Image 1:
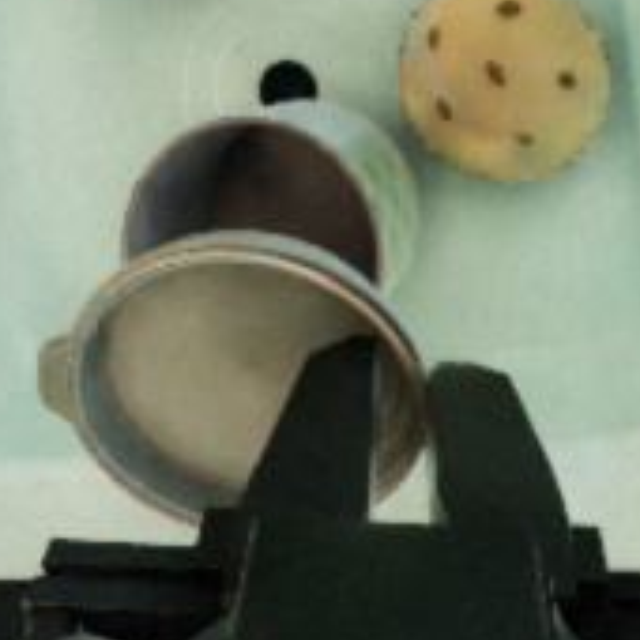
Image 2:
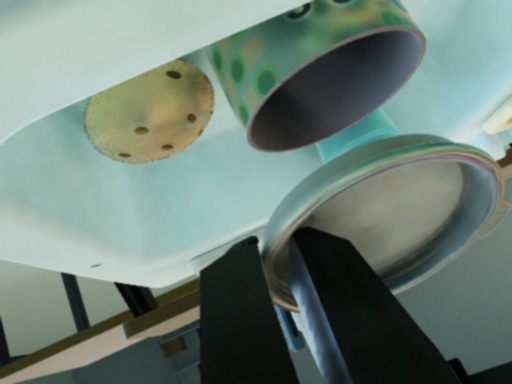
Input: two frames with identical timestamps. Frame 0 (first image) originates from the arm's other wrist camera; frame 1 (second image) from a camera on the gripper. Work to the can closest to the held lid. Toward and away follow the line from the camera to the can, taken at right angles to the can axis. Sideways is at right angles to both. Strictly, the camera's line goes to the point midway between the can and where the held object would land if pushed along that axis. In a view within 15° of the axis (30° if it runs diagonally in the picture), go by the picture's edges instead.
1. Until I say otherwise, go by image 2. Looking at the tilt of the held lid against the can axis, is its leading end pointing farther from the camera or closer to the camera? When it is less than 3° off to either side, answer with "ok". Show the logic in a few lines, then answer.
If it were straight, the held lid would be seen about 83° from end-on
It's seen about 59° from end-on
Its back end leans 83 - 59 = 24° closer to the camera, so its leading end points farther from the camera
=> farther

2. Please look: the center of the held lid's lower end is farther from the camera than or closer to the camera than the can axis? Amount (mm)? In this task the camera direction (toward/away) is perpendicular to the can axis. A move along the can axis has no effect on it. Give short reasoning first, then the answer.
Image 2: leading end at (366, 220), can at (334, 100)
Image 1: leading end at (252, 364), can at (248, 253)
Let g be the gap along the axis, d the offset away from image 2's camera, and s the offset to the right in image 2
s ≈ -8.7 mm
In image 2 it looks 31.7 mm out along the axis: 0.92 g + 0.39 d + 0.01 s = 31.7
In image 1 it looks 16.6 mm across the axis (down is positive): -0.98 d - 0.21 s = 16.6
Solving: g = 40.9 mm, d = -15.1 mm
=> closer, 15.1 mm

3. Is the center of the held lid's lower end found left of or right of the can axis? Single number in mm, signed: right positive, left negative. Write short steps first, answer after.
Leading end at (366, 220), can at (334, 100)
Gap along the axis ≈ 40.9 mm
Pushed straight in, it lands at (300, 97)
Its miss has a component of 28.8 px left
Scale that way ≈ 3.32 px/mm
Offset = 28.8 / 3.32 = 8.7 mm
=> -8.7
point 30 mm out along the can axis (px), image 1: (200, 288)
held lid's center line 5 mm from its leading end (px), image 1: (247, 384)
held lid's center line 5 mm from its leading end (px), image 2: (374, 234)
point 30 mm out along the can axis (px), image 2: (379, 179)
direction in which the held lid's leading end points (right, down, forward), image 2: [-0.27, -0.71, 0.65]
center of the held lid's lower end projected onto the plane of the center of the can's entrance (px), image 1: (308, 302)
